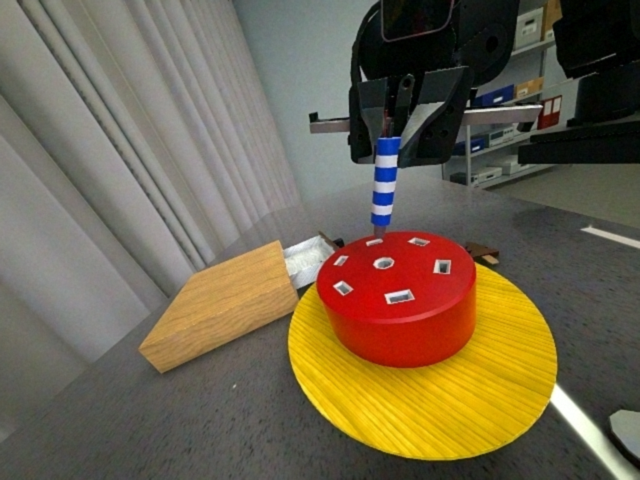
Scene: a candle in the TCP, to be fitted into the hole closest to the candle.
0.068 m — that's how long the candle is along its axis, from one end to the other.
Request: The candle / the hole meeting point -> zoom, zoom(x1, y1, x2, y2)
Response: zoom(320, 190, 430, 300)
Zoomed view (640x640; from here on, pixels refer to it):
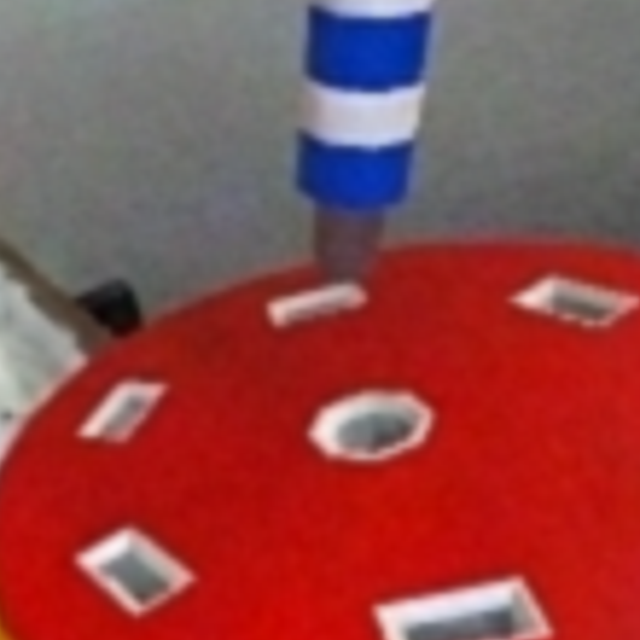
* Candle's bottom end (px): x=342, y=273
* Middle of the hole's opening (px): x=369, y=424
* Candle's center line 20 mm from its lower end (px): x=359, y=116
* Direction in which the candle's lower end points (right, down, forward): [0.06, 0.86, 0.50]
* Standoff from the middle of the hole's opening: 20 mm
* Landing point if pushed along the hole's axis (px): x=373, y=412
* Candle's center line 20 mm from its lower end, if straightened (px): x=309, y=117
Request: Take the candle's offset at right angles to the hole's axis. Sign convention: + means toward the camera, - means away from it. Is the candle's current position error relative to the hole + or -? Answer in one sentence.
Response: The error is -.
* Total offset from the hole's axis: 3 mm
